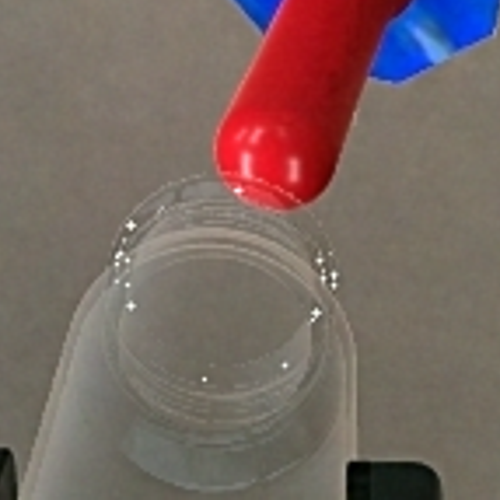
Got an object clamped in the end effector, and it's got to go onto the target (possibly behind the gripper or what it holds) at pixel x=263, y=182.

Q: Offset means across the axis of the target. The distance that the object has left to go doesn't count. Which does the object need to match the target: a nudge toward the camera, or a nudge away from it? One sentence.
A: It needs a nudge toward the camera.
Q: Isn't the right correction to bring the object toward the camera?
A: Yes
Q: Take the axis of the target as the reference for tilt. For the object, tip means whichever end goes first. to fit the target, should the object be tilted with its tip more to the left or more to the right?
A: right
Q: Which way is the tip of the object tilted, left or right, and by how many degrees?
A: Left, 6 degrees
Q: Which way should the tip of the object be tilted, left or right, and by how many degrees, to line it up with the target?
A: Right, 6 degrees
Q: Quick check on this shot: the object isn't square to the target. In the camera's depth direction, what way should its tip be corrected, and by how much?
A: Toward the camera, 20°
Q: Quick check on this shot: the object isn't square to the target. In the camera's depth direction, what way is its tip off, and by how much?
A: Away from the camera, 20°
